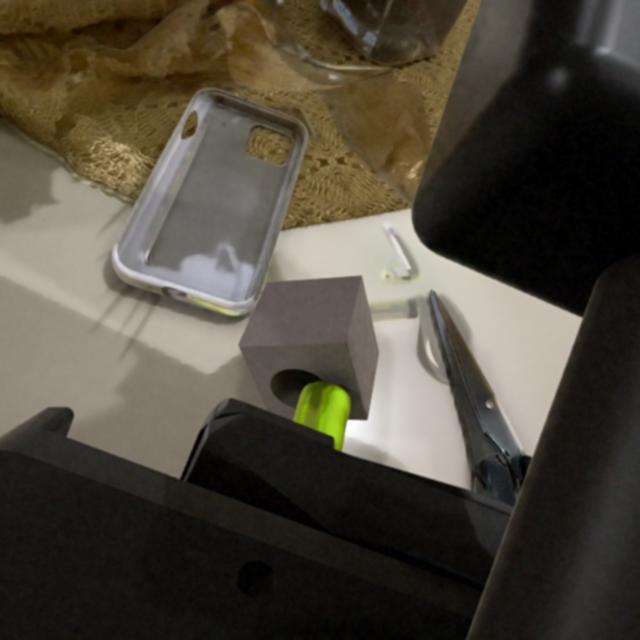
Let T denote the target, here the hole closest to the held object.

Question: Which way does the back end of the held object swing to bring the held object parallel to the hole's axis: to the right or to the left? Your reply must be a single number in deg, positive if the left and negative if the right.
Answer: 0
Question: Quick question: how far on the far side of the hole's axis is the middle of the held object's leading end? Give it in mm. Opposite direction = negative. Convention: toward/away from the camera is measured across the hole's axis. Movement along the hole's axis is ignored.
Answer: -4
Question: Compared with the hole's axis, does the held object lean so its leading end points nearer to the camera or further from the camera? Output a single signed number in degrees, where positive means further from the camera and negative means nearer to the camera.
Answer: 1
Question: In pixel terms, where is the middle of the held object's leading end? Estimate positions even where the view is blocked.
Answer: (326, 396)
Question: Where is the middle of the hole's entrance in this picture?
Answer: (299, 390)
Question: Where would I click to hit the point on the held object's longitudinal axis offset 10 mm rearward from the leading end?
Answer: (320, 419)
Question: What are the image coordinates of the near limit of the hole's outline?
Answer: (304, 370)
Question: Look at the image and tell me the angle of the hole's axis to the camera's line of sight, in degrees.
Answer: 51 degrees
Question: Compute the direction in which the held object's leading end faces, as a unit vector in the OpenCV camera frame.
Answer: [0.19, -0.65, 0.74]
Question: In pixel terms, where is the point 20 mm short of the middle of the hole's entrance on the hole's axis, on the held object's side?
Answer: (285, 436)
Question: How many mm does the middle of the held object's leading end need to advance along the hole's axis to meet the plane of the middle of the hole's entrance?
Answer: 3 mm
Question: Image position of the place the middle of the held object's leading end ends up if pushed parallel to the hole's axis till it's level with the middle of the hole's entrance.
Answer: (328, 389)
